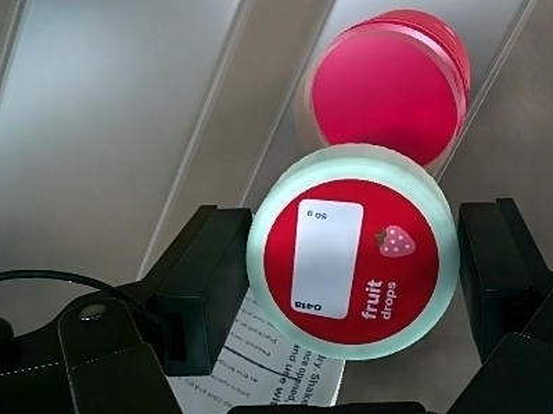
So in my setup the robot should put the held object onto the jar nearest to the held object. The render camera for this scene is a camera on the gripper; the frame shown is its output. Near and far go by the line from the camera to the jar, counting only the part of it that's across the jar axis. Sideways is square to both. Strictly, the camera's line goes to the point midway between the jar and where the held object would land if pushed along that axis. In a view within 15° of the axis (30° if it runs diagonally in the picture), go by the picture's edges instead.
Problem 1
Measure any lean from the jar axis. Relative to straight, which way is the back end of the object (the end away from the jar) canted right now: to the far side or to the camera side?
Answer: Camera side

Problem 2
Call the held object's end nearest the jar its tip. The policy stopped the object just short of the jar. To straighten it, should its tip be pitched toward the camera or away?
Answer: Its tip should be pitched toward the camera.

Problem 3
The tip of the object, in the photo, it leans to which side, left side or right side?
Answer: left

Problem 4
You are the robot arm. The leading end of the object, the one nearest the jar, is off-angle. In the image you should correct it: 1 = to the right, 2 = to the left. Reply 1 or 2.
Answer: 1

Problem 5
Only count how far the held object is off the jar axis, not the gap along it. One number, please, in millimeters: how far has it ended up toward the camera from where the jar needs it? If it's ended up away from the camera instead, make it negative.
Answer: -31 mm

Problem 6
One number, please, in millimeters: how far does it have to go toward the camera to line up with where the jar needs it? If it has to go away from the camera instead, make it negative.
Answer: +31 mm

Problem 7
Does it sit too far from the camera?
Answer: Yes.
